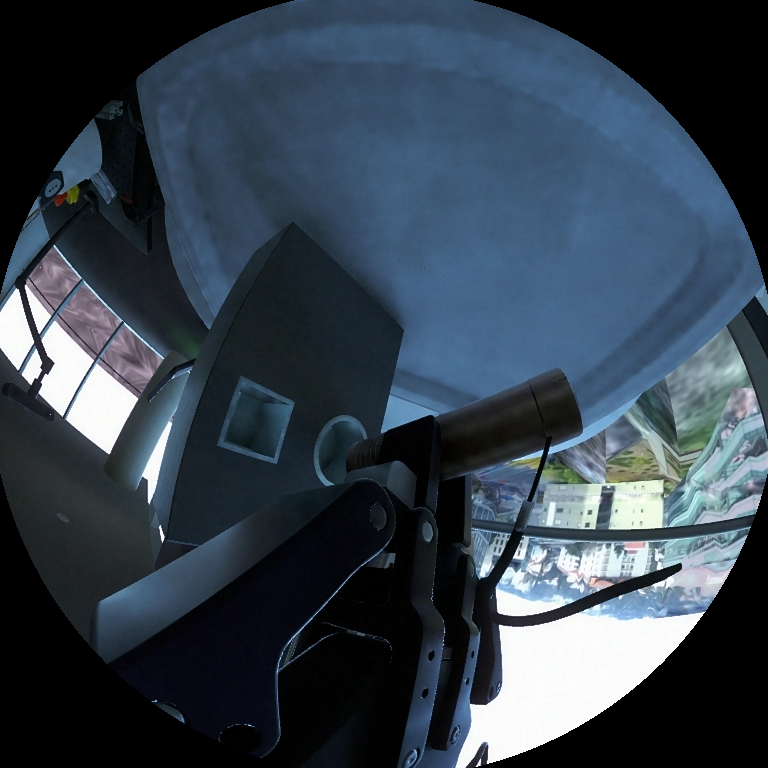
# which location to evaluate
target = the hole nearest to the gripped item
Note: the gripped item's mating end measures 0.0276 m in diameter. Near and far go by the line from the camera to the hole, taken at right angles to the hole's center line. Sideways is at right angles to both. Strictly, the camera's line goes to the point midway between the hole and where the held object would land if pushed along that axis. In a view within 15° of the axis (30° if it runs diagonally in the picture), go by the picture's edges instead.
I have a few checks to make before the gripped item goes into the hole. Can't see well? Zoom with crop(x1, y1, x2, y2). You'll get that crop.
crop(230, 260, 610, 640)
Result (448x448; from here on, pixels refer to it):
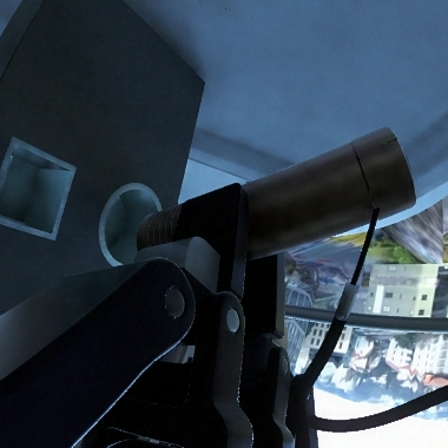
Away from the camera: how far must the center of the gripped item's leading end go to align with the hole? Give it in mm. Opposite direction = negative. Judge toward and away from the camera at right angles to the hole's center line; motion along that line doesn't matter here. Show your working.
Leading end at (159, 248), hole at (134, 227)
Gap along the axis ≈ 12.1 mm
Pushed straight in, it lands at (137, 242)
Its miss has a component of 6.7 px farther from the camera
Scale that way ≈ 1.68 px/mm
Offset = 6.7 / 1.68 = 4.0 mm
=> -4.0
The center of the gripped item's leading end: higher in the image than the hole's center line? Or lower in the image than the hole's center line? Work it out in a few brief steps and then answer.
Leading end at (159, 248), hole at (134, 227)
Gap along the axis ≈ 12.1 mm
Pushed straight in, it lands at (137, 242)
Its miss has a component of 14.2 px down in the image
Scale that way ≈ 2.4 px/mm
Offset = 14.2 / 2.4 = 5.9 mm
=> Lower
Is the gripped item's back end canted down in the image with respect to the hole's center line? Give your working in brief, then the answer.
Leading end at (159, 248)
50 mm back along its center line: (281, 211)
If it were straight, that would be at (283, 270)
The difference has a component of 58.5 px up in the image
At about 3.16 px/mm, that's 58.5 / 3.16 = 18.5 mm
Its back end leans asin(18.5 / 50) = 22° that way, so its leading end points down in the image
=> No
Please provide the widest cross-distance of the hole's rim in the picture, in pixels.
76 px
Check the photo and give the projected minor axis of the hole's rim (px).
54 px
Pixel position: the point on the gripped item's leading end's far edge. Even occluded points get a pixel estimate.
(180, 251)
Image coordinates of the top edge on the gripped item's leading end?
(156, 215)
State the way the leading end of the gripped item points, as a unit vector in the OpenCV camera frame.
[-0.81, 0.38, 0.46]
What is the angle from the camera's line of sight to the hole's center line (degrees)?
46°
